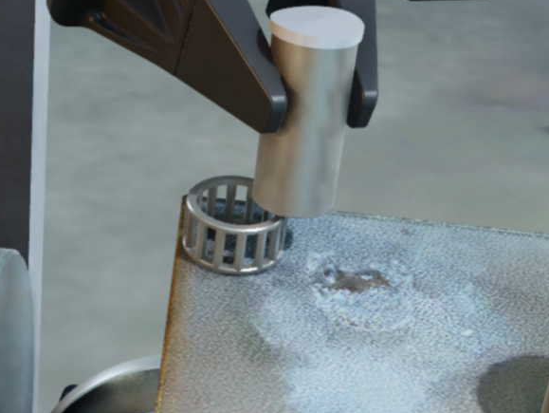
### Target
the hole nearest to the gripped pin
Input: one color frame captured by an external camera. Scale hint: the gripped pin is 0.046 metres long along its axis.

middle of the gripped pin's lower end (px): [292, 201]
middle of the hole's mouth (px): [238, 201]
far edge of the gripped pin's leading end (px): [294, 183]
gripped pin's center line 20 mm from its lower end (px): [303, 124]
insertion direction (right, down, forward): [-0.08, 0.82, 0.57]
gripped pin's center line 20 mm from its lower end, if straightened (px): [302, 128]
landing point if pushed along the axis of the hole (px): [292, 205]
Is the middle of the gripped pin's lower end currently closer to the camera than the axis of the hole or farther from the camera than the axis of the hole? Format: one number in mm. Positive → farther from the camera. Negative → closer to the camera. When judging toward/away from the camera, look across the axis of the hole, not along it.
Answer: 2
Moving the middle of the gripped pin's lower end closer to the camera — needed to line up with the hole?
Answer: yes
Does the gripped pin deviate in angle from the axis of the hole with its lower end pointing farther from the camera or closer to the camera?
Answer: closer
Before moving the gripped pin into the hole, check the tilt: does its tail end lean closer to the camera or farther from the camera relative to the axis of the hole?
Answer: farther
